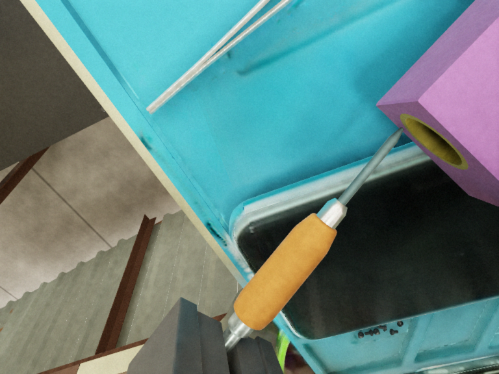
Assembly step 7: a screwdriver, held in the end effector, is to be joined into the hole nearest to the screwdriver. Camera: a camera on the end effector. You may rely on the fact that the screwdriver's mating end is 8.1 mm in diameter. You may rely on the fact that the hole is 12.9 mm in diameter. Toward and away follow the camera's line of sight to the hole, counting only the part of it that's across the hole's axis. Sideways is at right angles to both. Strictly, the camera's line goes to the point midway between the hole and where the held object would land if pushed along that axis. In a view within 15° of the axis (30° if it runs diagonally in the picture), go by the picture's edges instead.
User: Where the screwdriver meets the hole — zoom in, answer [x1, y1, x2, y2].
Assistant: [279, 60, 499, 280]
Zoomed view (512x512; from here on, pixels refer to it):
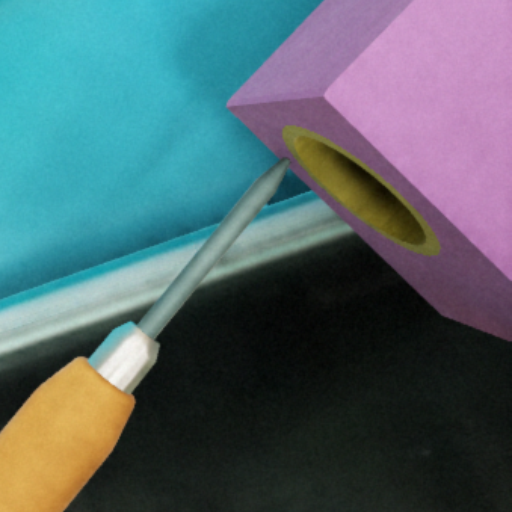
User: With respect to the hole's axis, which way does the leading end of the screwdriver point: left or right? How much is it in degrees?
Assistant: 5° left
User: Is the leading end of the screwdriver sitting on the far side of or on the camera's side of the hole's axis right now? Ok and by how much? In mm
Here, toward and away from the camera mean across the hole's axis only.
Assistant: 5.6 mm to the far side
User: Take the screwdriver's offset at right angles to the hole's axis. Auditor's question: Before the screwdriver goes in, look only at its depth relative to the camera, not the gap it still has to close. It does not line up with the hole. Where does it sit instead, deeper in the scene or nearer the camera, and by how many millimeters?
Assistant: Deeper in the scene, 5.6 mm
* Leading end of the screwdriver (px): (288, 158)
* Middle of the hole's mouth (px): (357, 190)
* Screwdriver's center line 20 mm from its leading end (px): (143, 334)
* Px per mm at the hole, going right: 12.9
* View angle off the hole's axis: 77°
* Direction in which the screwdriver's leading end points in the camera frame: [0.59, -0.78, -0.17]
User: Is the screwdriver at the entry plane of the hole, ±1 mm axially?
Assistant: Yes
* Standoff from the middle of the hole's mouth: 0.3 mm
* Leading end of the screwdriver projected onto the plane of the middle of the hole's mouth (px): (290, 155)
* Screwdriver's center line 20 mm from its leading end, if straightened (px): (127, 321)
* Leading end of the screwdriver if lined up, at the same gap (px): (354, 193)
